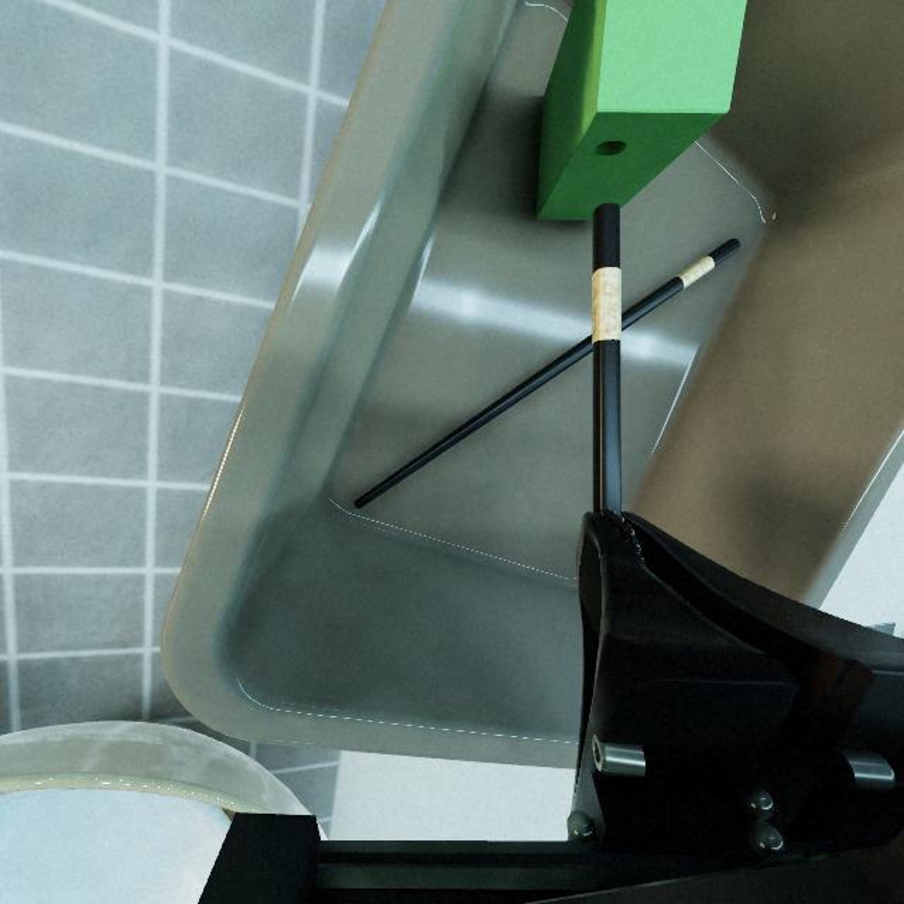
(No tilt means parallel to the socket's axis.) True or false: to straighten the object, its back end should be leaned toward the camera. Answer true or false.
false
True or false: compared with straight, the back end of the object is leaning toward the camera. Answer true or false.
true
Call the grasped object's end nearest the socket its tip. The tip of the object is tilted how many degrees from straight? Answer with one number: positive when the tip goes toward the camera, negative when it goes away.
-13°
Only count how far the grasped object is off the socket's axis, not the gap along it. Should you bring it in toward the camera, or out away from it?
Out away from it
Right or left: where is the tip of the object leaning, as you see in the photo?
left
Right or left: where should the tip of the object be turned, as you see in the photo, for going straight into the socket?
right
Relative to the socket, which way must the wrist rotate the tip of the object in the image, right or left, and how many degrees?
Right, 6 degrees
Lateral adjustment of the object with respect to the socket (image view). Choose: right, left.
Left
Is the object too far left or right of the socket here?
right
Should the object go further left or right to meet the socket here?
left
